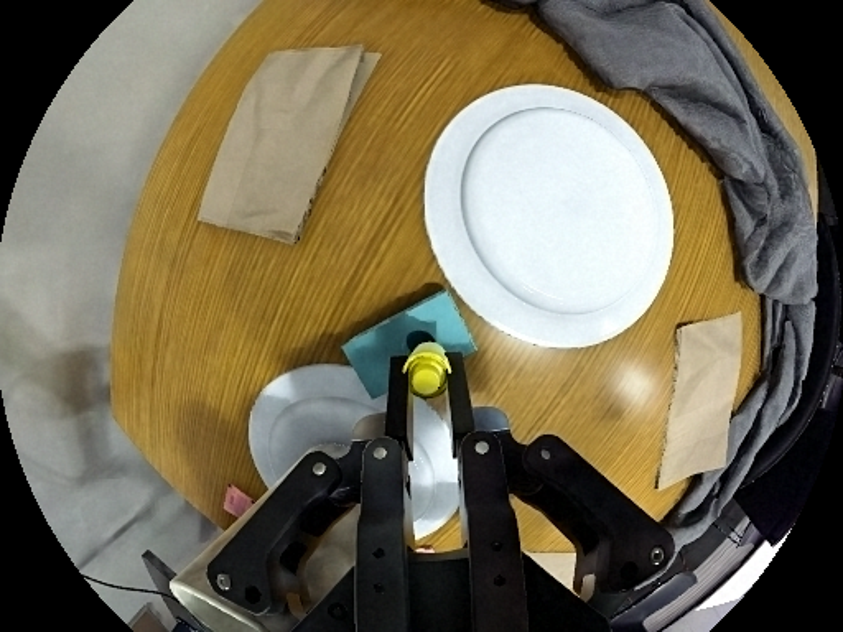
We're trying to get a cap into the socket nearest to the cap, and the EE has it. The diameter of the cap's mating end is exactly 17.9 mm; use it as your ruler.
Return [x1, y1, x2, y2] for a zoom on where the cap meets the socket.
[350, 270, 520, 440]
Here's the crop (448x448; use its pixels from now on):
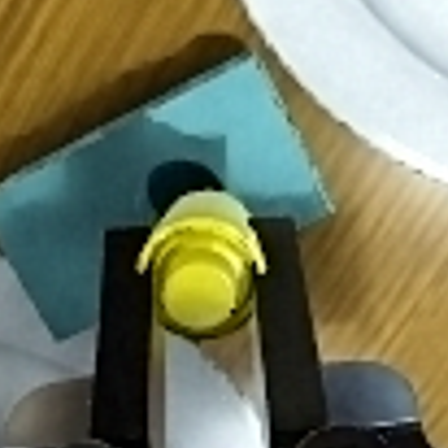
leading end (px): (208, 234)
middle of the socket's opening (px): (181, 205)
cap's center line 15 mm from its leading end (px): (203, 265)
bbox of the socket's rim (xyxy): [135, 159, 228, 249]
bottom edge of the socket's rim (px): (182, 249)
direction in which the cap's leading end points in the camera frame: [0.07, -0.16, 0.98]
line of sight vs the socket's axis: 15°

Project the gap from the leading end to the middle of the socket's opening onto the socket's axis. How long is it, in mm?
Hard to tell at this size: about 16 to 33 mm. A closer look would help.
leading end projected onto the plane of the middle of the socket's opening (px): (216, 194)
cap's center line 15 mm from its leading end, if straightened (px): (201, 264)
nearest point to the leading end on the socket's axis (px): (166, 247)

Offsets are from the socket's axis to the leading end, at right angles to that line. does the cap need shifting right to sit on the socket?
no

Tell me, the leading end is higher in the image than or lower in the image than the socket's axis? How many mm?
2.4 mm higher
